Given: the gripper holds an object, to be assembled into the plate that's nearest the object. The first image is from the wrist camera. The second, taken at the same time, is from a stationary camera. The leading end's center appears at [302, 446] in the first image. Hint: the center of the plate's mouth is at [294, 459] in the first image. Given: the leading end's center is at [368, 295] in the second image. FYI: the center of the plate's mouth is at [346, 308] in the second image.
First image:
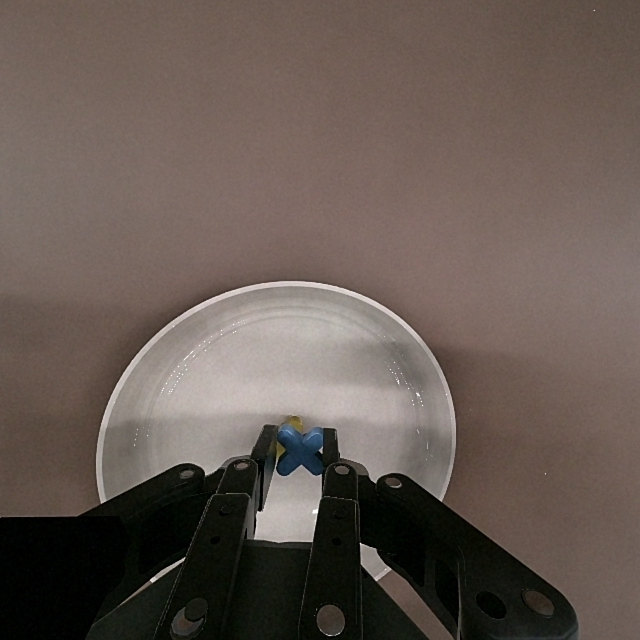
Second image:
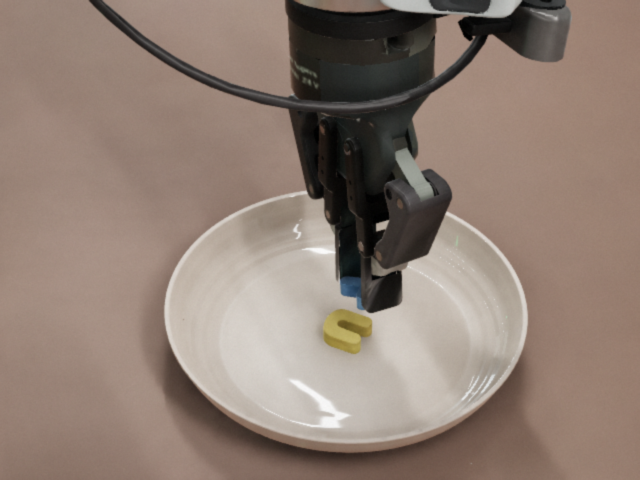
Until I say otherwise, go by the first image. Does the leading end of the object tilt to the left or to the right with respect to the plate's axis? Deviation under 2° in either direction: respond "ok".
right

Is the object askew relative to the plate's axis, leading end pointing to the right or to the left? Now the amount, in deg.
10° right

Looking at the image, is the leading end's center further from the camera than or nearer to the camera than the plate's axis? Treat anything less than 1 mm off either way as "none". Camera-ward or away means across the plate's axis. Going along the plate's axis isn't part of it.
nearer

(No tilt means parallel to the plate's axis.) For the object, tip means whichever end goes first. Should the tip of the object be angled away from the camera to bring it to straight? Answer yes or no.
no

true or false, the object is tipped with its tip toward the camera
false
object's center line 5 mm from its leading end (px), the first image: [301, 451]
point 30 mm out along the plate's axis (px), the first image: [298, 496]
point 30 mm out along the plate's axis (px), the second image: [347, 268]
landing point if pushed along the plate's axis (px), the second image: [368, 305]
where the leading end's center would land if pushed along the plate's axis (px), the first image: [300, 438]

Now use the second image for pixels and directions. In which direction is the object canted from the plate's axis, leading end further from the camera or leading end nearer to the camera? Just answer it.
nearer
